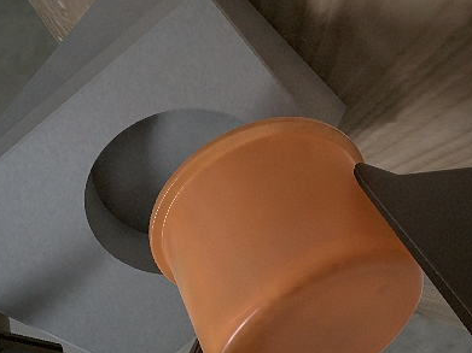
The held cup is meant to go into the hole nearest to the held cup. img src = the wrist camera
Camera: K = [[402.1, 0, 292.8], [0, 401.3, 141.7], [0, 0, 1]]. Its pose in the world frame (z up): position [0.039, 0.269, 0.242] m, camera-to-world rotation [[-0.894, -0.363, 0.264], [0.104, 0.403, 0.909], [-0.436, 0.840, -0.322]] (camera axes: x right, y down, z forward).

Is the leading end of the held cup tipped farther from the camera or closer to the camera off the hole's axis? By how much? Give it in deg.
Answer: Closer, 10 deg
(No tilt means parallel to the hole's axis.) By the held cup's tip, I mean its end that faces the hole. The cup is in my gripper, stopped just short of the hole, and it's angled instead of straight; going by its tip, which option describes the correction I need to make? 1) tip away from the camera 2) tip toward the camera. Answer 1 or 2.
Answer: 1
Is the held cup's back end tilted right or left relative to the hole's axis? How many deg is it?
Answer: Right, 2 deg
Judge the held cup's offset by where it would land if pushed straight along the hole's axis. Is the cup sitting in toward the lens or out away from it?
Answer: in
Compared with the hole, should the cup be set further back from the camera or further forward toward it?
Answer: Further back
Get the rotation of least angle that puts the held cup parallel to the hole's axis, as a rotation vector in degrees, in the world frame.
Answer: [6, 0, 8]
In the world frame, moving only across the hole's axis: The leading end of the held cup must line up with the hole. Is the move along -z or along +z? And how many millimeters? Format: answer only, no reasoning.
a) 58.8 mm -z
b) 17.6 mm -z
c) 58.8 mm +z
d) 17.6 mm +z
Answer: d
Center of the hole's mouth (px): (190, 198)
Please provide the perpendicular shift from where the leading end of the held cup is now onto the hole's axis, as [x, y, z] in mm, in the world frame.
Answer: [10.8, 1.6, 17.6]
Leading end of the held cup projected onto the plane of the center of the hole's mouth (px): (241, 164)
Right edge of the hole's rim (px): (279, 166)
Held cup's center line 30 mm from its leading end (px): (312, 303)
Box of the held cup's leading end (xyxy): [149, 116, 363, 291]
